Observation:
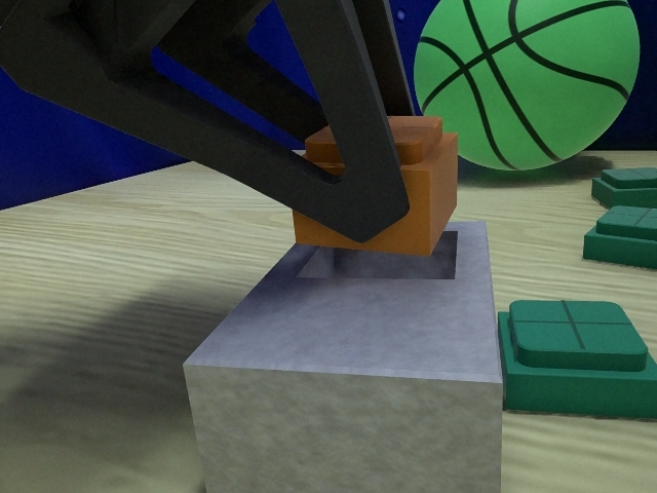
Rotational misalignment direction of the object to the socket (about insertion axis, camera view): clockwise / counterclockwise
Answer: clockwise
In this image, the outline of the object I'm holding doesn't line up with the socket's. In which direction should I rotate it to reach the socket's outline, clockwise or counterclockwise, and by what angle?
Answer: Counterclockwise, 9°.
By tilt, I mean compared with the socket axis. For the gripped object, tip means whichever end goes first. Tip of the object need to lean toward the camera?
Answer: Yes
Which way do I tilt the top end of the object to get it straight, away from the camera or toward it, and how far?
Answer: Away from the camera, 6 degrees
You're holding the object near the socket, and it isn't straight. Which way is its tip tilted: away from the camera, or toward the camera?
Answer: away
